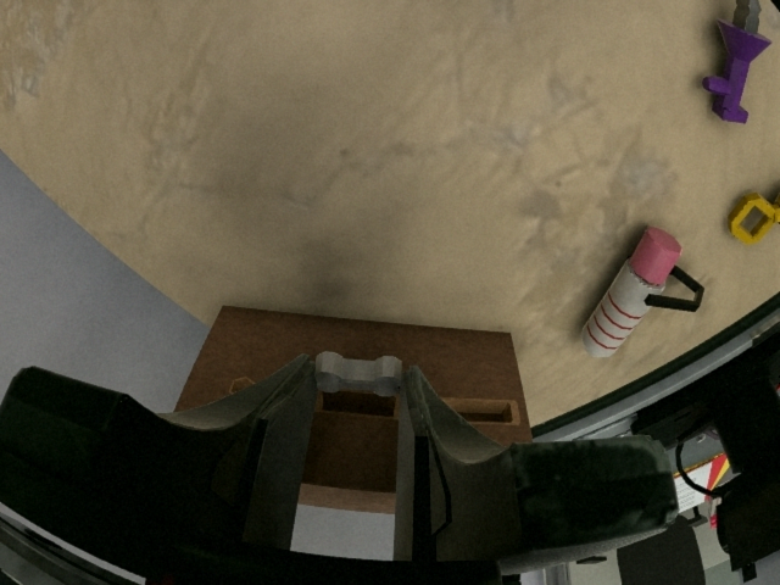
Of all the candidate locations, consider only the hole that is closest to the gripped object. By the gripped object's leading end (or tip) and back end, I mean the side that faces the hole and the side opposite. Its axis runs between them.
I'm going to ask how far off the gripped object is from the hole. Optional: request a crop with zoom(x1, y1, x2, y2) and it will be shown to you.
zoom(280, 290, 440, 450)
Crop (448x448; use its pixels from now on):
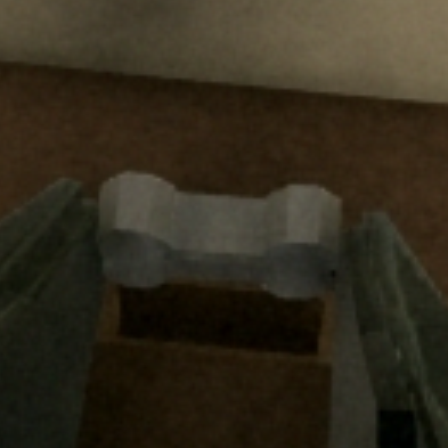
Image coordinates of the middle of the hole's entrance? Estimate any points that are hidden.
(217, 316)
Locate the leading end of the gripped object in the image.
(218, 264)
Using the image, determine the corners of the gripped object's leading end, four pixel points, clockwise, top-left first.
(121, 225), (320, 239), (319, 302), (113, 287)
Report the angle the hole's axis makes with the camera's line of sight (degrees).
31.9
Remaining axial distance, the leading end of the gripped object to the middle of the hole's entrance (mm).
15.0 mm
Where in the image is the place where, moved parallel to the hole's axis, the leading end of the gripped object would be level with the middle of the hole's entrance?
(216, 319)
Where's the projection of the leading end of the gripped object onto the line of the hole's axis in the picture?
(219, 262)
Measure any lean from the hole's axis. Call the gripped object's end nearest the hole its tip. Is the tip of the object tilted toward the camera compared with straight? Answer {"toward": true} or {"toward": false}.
{"toward": false}
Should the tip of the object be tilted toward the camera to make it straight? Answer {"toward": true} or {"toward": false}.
{"toward": true}
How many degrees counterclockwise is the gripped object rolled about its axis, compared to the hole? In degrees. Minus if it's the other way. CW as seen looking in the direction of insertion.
2.0
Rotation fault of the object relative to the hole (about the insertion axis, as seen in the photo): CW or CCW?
CCW
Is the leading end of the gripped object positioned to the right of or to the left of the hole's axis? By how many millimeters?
0.1 mm left
